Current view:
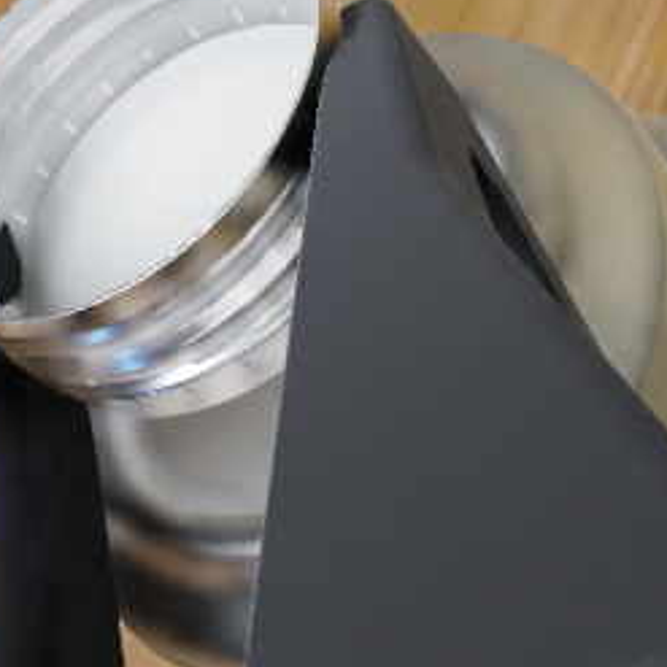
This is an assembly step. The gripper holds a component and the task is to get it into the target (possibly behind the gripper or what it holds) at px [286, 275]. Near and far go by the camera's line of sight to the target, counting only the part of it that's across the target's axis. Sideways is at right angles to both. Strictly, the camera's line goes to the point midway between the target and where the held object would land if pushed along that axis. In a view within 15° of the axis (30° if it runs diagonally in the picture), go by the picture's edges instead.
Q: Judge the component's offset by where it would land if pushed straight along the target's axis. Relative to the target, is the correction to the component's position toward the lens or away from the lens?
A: Away from the lens
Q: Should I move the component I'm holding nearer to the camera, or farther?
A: I should move it farther.
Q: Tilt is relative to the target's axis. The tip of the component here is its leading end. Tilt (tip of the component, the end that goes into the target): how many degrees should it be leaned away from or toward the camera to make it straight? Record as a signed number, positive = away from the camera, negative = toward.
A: -3.7°
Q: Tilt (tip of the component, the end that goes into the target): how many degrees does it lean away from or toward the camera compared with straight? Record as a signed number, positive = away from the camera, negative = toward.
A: 3.7°
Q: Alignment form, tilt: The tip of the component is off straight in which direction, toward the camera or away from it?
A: The tip is off straight by 3.7° away from the camera.
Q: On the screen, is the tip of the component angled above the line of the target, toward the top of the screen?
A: No
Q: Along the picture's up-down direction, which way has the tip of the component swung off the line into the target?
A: Downward
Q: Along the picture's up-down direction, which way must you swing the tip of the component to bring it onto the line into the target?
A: Upward
